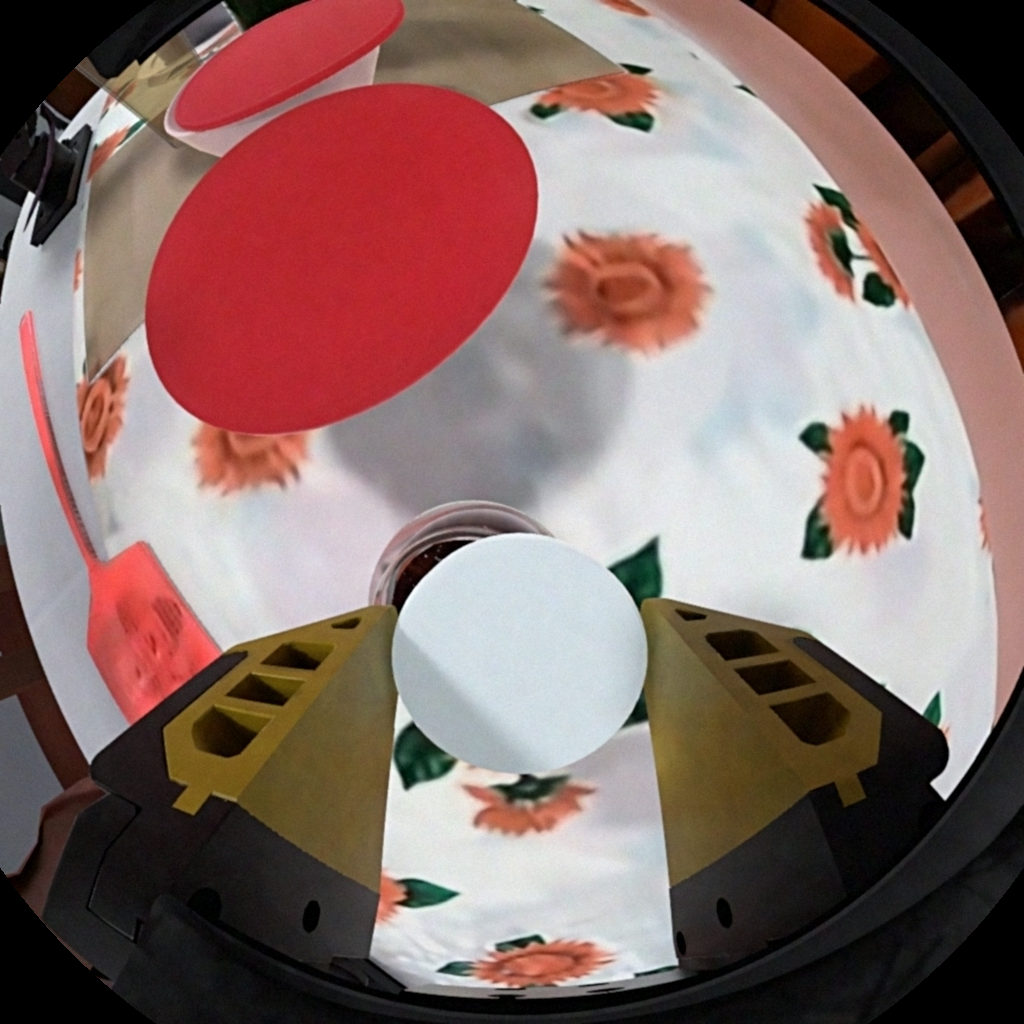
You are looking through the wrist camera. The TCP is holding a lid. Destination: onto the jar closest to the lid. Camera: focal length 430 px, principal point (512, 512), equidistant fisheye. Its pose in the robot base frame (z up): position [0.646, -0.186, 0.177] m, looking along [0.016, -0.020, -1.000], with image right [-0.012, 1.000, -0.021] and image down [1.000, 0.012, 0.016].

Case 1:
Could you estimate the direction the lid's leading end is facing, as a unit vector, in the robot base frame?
[0.01, -0.01, -1.00]

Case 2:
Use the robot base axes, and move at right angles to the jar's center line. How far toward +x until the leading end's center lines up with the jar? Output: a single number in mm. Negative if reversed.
-2.5

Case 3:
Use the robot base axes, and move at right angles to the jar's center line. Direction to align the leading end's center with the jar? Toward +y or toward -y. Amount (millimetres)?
14.4 mm -y

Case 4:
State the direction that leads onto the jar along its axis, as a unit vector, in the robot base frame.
[0.00, 0.00, -1.00]

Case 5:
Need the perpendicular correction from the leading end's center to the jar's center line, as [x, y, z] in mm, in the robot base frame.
[-2.5, -14.4, 0.0]

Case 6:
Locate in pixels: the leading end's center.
(519, 652)

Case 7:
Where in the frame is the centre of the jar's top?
(464, 629)

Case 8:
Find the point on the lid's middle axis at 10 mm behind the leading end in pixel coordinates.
(519, 667)

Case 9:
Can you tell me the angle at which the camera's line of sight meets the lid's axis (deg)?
19

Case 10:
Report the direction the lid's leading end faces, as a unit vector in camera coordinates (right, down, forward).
[0.01, -0.01, 1.00]

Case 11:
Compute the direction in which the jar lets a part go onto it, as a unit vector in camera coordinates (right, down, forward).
[0.02, -0.02, 1.00]

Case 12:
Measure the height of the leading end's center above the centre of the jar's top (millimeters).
9.7

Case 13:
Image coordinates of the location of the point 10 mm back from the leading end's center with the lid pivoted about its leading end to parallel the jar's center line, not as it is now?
(519, 668)
